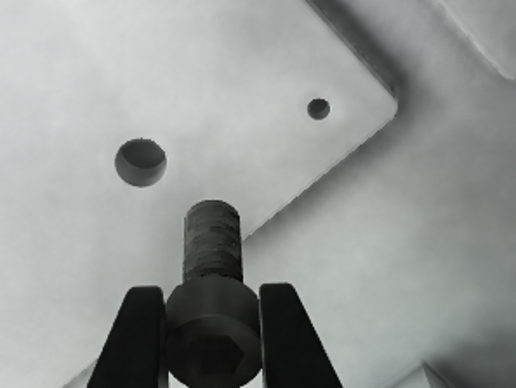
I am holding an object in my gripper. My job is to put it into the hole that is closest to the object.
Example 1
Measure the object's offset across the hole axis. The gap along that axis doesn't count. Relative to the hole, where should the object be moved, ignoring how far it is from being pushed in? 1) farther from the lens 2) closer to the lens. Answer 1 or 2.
1

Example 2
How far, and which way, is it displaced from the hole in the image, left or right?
12.2 mm right

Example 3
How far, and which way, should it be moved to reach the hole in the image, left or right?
12.2 mm left

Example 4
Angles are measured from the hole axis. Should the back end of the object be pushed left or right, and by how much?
Left, 2°

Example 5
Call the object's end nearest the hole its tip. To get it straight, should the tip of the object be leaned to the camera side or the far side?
Lean it 12° to the far side.

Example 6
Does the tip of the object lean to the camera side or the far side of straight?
It leans to the camera side, by 12°.

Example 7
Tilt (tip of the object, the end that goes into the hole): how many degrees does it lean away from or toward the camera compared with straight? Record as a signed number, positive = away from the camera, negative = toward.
-12°
